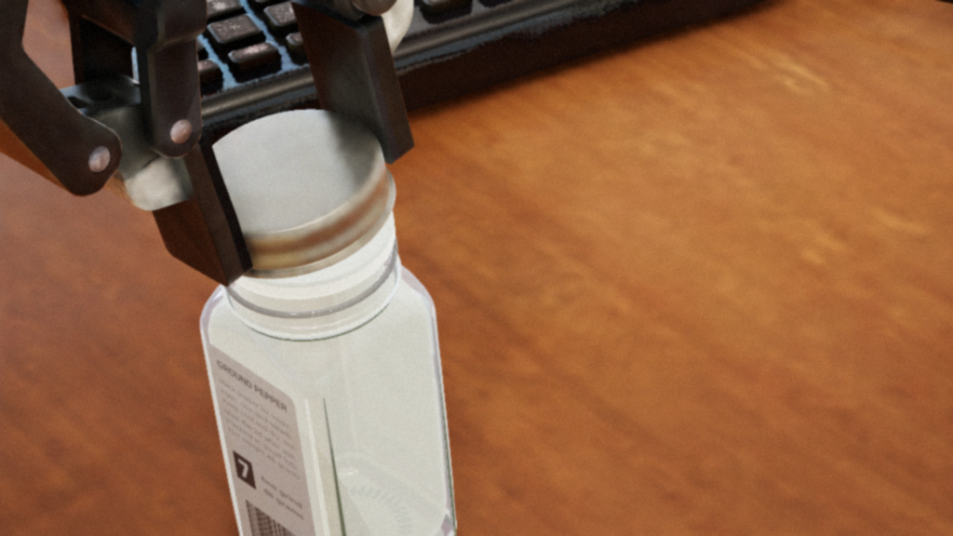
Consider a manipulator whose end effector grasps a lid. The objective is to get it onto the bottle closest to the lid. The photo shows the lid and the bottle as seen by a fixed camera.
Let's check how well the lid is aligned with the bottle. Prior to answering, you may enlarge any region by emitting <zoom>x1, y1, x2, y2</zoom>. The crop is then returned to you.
<zoom>100, 50, 490, 440</zoom>
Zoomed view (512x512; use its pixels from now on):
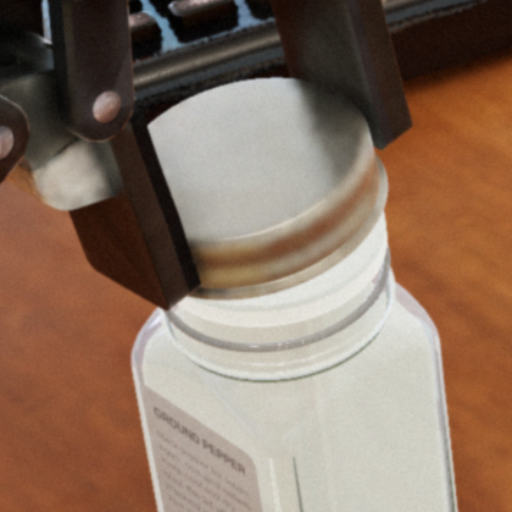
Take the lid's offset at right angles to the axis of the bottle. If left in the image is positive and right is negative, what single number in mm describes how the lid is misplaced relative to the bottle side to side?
+1 mm
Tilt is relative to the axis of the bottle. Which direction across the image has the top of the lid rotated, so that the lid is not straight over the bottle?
Left
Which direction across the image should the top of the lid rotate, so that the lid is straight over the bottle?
Right
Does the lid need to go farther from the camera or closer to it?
Farther from the camera, by 2 mm.
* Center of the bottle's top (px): [267, 227]
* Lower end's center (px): [257, 211]
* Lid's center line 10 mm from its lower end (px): [243, 165]
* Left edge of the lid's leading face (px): [126, 243]
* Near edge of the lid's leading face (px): [269, 297]
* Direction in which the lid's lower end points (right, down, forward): [0.18, 0.74, 0.65]
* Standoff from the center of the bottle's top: 5 mm
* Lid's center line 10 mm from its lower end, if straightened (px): [250, 164]
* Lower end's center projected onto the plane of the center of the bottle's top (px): [260, 234]
